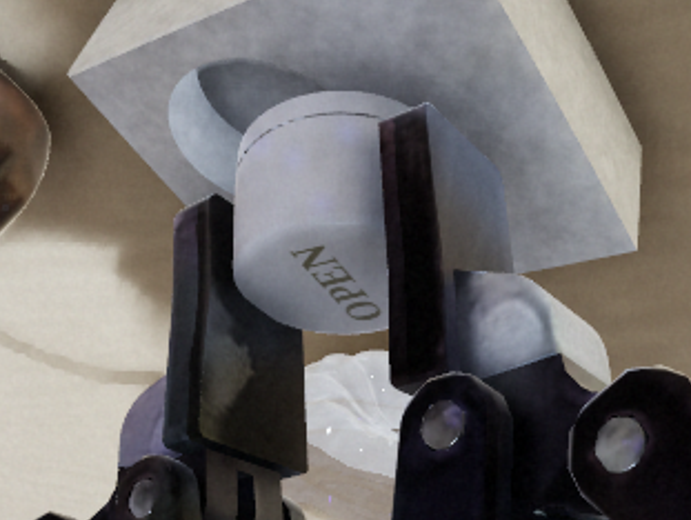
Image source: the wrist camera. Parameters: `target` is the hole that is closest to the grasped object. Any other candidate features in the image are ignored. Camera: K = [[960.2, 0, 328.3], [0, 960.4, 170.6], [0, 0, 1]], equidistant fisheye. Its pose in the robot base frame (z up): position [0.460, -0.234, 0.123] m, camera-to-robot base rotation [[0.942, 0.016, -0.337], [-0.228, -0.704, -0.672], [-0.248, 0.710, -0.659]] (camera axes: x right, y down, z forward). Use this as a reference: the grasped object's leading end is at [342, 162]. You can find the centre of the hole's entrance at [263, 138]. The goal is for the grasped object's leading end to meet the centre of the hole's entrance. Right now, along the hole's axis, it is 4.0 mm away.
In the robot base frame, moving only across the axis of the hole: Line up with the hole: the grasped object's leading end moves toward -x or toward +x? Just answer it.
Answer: -x

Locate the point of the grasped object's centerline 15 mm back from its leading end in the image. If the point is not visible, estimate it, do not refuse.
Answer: [340, 246]

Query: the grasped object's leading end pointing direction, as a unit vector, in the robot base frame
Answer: [-0.20, 0.14, -0.97]

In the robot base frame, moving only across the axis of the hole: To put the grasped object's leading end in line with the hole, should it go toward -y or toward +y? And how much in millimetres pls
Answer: 1.0 mm +y

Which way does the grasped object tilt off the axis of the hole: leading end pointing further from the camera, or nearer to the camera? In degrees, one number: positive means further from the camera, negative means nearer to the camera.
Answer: -1

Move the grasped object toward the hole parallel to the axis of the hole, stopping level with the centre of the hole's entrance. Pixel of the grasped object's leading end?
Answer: [348, 143]

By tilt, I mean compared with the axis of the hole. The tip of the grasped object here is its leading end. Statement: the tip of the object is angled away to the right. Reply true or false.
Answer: false

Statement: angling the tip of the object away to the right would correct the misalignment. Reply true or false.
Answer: true

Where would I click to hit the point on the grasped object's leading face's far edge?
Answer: [316, 220]

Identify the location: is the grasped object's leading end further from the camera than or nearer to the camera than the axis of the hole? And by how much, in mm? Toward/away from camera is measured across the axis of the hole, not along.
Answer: 5.8 mm nearer

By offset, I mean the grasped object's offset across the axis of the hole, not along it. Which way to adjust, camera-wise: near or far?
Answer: Far.

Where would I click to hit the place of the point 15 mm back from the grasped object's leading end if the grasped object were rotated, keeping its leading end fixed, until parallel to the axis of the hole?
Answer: [316, 238]

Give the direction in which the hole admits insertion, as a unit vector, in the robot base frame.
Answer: [0.00, 0.00, -1.00]

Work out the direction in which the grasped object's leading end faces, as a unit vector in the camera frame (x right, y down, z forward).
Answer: [0.03, -0.79, 0.62]

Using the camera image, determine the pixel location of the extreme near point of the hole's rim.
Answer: [286, 67]
